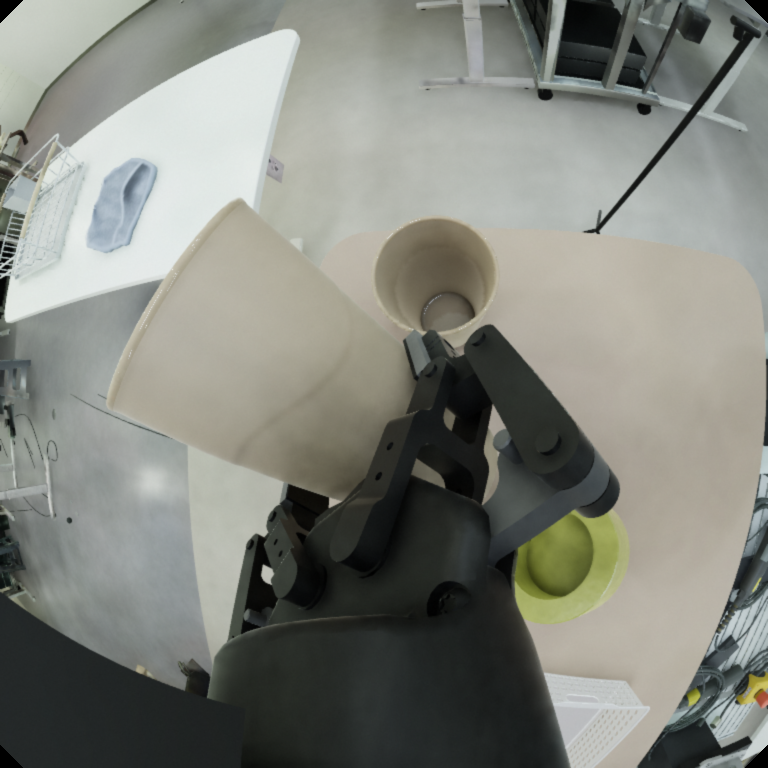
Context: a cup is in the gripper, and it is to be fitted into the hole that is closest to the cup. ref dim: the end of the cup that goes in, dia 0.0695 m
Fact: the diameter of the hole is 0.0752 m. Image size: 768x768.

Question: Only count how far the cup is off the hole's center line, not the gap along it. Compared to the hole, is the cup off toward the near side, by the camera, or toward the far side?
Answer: Toward the far side, 15.7 mm.
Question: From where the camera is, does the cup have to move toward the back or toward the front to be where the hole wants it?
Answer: front
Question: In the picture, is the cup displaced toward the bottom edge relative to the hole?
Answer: No
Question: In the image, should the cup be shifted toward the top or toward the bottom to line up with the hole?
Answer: Toward the bottom
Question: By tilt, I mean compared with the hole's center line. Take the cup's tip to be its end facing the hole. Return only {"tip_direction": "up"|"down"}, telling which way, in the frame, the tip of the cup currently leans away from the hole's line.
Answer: {"tip_direction": "down"}
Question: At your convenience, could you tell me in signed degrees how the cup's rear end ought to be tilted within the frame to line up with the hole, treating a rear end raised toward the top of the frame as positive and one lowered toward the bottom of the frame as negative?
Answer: -5.7°
